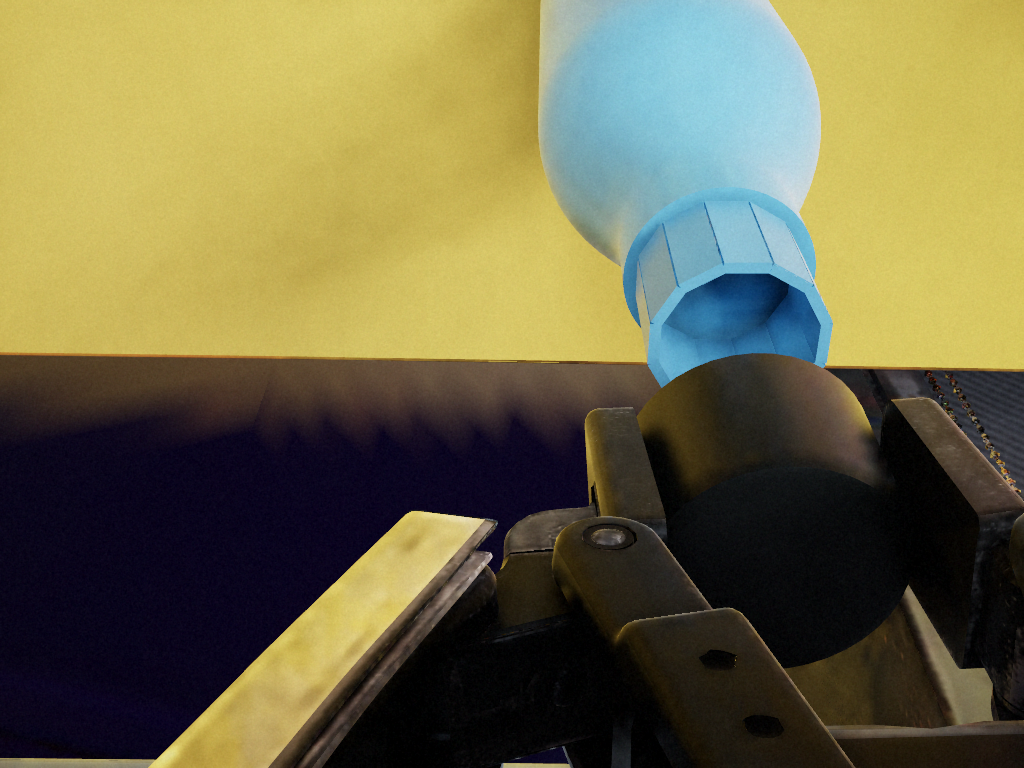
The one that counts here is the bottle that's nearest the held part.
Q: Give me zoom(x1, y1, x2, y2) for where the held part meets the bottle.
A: zoom(510, 170, 970, 630)
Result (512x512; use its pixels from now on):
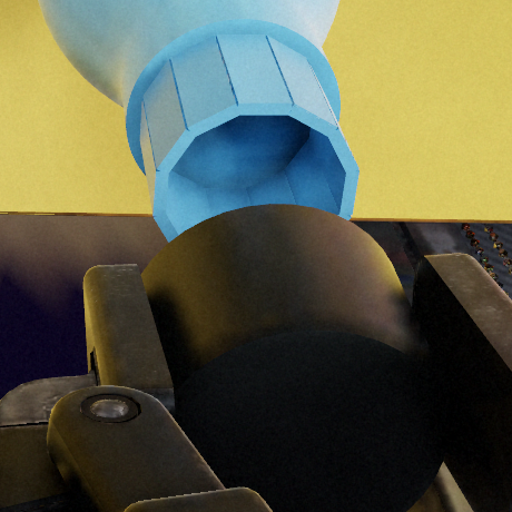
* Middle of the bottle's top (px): (255, 194)
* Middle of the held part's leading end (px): (261, 320)
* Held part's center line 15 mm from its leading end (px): (282, 389)
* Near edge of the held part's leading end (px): (228, 209)
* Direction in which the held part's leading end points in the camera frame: [0.00, -0.53, 0.85]
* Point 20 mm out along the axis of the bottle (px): (277, 266)
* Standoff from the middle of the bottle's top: 2.9 cm
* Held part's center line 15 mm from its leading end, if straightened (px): (280, 389)
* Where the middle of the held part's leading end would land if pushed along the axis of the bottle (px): (232, 211)
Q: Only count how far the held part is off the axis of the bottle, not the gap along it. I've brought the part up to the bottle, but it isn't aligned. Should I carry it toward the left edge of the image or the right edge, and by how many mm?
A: The right edge, 4 mm
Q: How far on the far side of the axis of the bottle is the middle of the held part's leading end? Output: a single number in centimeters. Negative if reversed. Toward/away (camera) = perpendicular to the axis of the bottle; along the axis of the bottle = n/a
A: 0.2
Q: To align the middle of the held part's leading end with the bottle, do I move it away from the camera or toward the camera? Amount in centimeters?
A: Toward, 0.2 cm
